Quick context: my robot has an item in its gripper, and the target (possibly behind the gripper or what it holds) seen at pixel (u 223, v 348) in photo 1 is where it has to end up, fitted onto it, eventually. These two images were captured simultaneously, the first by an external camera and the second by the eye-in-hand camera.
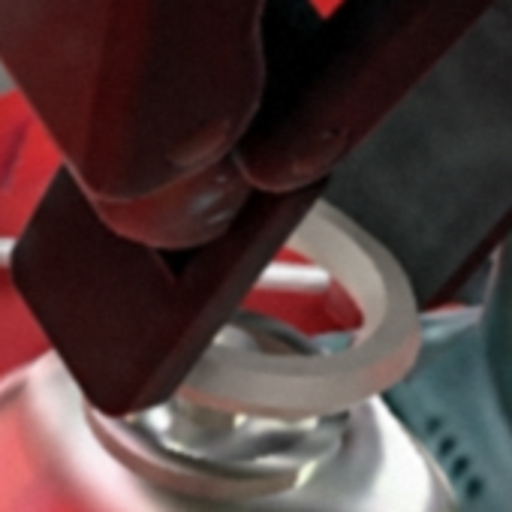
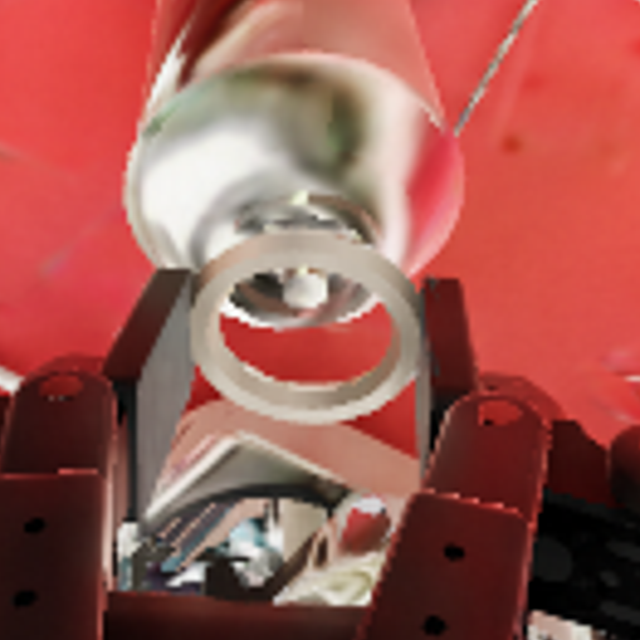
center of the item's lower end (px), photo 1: [228, 305]
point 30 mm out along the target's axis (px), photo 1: [265, 116]
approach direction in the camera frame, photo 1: [-0.08, 0.71, 0.70]
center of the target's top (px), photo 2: [305, 291]
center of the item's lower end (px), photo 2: [307, 318]
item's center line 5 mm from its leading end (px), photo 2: [304, 339]
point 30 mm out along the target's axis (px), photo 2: [317, 437]
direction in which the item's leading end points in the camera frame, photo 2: [0.05, -0.50, 0.86]
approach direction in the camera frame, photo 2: [-0.09, -0.53, 0.84]
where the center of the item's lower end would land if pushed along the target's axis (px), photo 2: [304, 293]
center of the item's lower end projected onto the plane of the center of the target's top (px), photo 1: [221, 346]

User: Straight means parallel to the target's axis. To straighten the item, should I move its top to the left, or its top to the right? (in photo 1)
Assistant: Top to the left

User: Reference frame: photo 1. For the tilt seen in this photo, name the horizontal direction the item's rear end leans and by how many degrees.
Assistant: Right, 7°

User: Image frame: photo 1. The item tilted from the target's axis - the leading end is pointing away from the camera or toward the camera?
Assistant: toward

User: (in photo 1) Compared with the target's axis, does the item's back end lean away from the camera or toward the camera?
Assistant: away

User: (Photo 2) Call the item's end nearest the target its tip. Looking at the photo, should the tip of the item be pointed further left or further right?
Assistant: It should be pointed further left.

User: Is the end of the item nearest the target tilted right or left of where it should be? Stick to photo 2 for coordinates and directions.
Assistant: right
